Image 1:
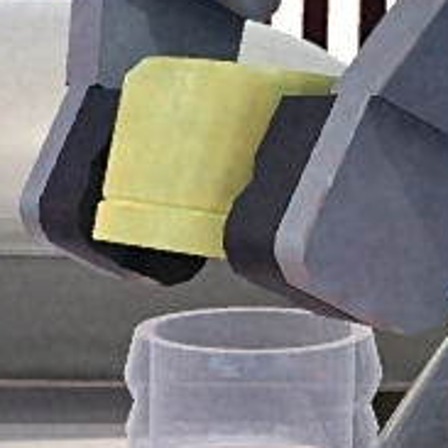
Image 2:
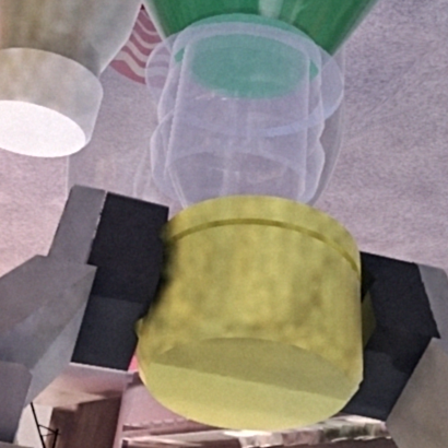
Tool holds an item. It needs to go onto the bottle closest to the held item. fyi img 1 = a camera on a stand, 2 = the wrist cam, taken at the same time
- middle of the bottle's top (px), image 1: x=252, y=329
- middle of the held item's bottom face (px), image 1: x=240, y=260
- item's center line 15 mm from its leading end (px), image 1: x=266, y=118
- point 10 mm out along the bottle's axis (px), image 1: x=253, y=239
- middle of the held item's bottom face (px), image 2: x=257, y=258
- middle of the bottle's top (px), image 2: x=234, y=183
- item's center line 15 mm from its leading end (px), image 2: x=250, y=355
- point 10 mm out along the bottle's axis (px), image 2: x=227, y=248
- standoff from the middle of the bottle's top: 9.0 mm
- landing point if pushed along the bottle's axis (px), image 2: x=261, y=202
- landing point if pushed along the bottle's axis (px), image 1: x=239, y=343
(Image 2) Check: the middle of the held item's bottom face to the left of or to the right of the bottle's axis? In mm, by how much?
right, 4.5 mm
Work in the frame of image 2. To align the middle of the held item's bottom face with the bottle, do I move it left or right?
left
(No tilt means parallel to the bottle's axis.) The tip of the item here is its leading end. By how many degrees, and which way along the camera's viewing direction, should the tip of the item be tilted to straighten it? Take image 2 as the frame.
14° toward the camera
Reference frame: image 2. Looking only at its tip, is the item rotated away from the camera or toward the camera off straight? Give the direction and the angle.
Away from the camera, 14°
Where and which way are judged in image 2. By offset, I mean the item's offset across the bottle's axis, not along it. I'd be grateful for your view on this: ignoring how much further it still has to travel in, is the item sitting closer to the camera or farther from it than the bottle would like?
farther
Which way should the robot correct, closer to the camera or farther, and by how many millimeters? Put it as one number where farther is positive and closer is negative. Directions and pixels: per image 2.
-6.3 mm
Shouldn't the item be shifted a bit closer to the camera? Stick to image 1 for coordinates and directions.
No
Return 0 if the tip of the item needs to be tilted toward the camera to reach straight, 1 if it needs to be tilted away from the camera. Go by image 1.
1
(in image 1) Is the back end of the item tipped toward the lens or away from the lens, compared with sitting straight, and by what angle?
Away from the lens, 10°
